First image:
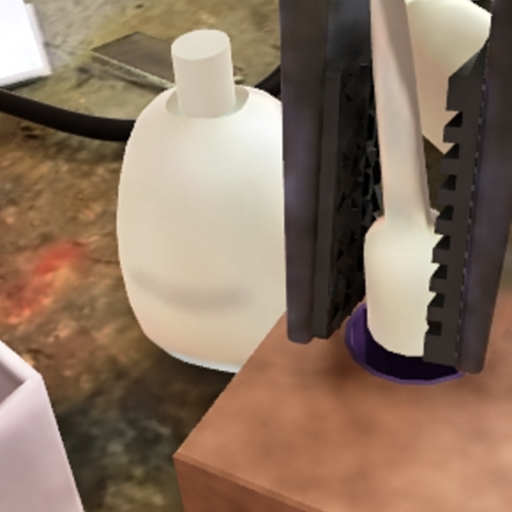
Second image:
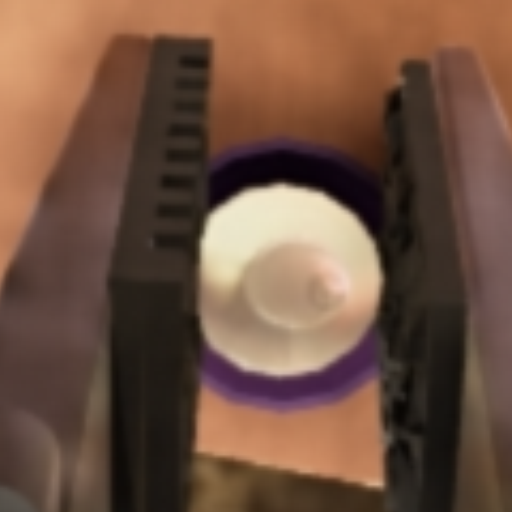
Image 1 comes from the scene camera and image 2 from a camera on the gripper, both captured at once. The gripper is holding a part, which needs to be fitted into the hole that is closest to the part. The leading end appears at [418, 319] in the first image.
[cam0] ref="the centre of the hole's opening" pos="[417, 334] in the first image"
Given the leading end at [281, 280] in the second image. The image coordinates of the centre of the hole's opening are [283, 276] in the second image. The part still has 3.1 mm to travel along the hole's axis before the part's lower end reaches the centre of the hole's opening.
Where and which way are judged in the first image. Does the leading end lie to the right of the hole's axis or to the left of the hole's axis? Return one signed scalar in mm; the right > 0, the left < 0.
0

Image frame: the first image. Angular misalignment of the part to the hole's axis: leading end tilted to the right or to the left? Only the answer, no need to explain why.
right

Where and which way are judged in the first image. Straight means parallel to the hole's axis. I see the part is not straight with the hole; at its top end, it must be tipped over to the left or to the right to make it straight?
It must be tipped to the right.

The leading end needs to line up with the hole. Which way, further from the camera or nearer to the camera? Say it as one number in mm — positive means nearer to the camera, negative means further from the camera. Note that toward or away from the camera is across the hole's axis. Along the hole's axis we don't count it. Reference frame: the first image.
0

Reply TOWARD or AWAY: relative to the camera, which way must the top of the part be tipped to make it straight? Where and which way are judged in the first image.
AWAY

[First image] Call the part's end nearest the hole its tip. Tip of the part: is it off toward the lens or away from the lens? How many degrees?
Away from the lens, 5°

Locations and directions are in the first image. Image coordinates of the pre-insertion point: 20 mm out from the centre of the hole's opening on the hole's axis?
[416, 233]

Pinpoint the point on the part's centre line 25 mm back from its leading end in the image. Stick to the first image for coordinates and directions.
[407, 198]

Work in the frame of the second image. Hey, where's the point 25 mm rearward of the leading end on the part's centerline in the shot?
[289, 282]

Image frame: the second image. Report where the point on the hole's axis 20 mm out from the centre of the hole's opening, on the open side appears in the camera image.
[281, 305]

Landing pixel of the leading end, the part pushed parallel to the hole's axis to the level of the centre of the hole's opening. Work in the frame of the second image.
[281, 276]

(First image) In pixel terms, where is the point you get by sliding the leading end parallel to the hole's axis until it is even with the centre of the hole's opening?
[418, 334]
